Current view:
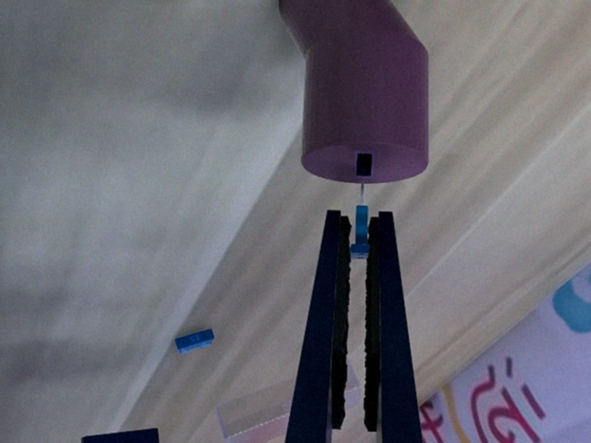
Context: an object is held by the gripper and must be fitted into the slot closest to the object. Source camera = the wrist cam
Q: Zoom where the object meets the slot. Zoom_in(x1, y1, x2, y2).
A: zoom_in(310, 110, 460, 260)
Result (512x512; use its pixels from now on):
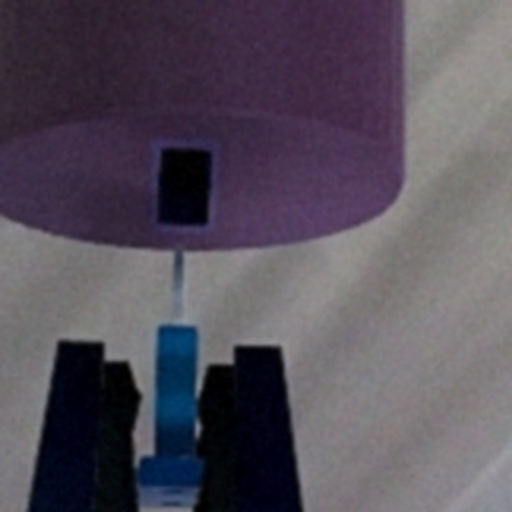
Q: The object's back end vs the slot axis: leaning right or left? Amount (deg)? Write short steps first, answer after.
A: Leading end at (178, 259)
10 mm back along its center line: (175, 385)
If it were straight, that would be at (175, 382)
The difference has a component of 0.1 px right
At about 12.93 px/mm, that's 0.1 / 12.93 = 0.0 mm
Its back end leans asin(0.0 / 10) = 0° that way
=> 0°
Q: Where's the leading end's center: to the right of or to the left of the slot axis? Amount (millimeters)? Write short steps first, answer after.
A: Leading end at (178, 259), slot at (184, 189)
Gap along the axis ≈ 4.4 mm
Pushed straight in, it lands at (179, 207)
Its miss has a component of 4.2 px left
Scale that way ≈ 12.88 px/mm
Offset = 4.2 / 12.88 = 0.3 mm
=> left, 0.3 mm
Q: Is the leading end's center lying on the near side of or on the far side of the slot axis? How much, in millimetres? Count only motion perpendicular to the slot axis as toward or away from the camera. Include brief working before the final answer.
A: Leading end at (178, 259), slot at (184, 189)
Gap along the axis ≈ 4.4 mm
Pushed straight in, it lands at (179, 207)
Its miss has a component of 18.3 px to the far side
Scale that way ≈ 4.02 px/mm
Offset = 18.3 / 4.02 = 4.6 mm
=> far side, 4.6 mm
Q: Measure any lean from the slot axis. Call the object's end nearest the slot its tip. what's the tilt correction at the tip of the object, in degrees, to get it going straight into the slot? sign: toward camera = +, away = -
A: -5°
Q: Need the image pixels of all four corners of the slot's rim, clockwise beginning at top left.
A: (157, 148), (212, 149), (208, 225), (158, 224)
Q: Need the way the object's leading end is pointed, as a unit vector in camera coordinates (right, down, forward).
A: [0.04, -0.99, 0.14]
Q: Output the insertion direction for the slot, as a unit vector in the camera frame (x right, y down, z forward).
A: [0.05, -0.97, 0.23]
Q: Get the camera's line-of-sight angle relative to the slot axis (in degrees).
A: 71°
